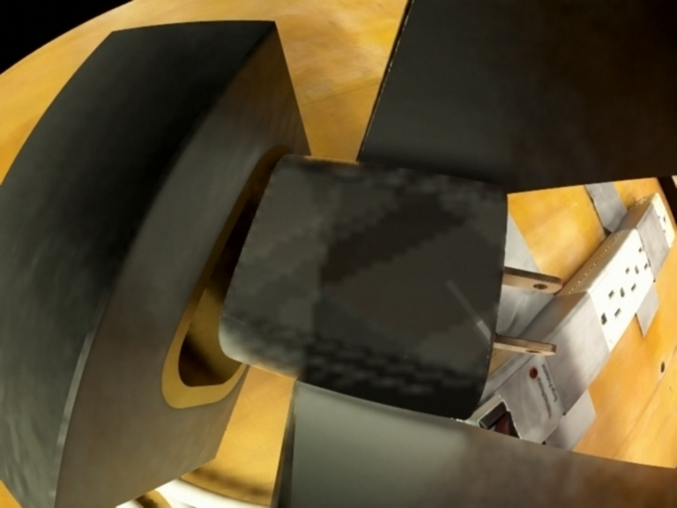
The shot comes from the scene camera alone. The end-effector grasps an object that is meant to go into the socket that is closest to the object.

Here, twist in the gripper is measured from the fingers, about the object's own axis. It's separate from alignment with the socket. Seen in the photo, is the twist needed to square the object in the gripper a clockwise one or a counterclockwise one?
It's a counterclockwise twist.

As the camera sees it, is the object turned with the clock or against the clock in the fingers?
with

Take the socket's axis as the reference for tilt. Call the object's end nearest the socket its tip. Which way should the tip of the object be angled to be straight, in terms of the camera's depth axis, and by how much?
Toward the camera, 4°

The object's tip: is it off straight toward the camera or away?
Away, by 4°.

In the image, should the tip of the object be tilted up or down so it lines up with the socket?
up

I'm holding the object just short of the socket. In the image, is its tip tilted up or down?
Down

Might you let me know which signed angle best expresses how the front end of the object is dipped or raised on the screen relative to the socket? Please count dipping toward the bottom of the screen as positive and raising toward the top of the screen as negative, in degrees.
+7°

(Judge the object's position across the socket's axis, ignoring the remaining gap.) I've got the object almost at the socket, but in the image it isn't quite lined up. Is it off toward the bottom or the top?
top

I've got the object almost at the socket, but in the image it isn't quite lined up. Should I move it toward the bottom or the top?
bottom
